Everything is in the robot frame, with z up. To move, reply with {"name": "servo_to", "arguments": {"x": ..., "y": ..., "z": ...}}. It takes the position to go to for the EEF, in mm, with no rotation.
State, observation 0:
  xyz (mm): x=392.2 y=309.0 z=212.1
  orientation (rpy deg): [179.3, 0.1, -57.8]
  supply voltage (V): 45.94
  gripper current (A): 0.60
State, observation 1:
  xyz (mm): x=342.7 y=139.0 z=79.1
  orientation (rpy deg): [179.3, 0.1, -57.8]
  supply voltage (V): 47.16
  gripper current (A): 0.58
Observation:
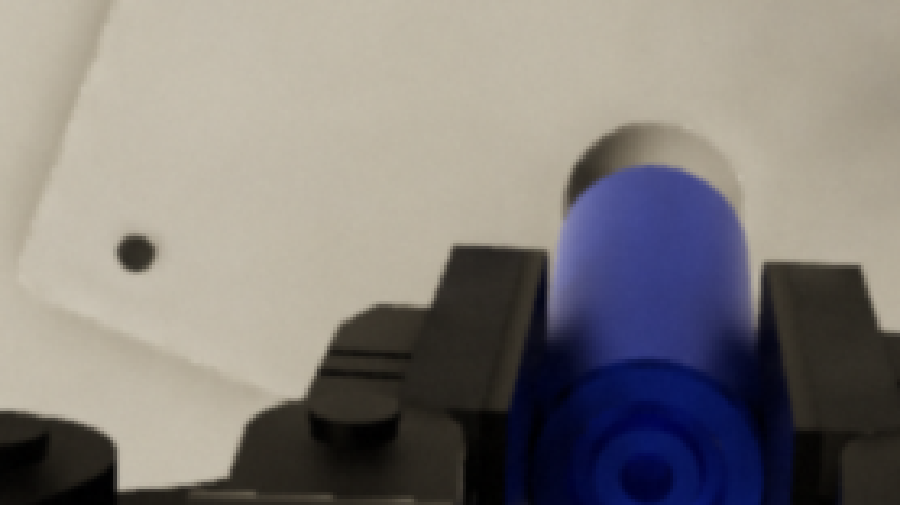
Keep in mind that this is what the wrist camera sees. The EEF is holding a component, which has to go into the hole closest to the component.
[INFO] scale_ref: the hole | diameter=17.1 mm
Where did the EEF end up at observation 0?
x=392.2 y=309.0 z=212.1
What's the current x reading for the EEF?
342.7
